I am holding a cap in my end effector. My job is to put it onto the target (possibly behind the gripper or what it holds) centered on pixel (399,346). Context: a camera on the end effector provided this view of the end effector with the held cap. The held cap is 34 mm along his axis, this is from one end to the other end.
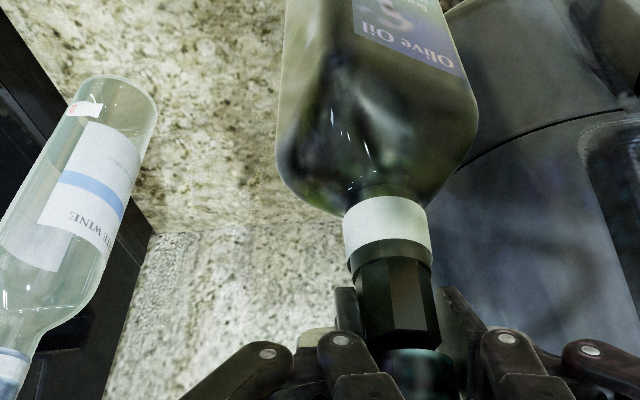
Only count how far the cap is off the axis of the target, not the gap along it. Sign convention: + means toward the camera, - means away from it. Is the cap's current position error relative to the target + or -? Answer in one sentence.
The error is -.

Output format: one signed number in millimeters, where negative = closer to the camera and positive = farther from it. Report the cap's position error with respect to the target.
6
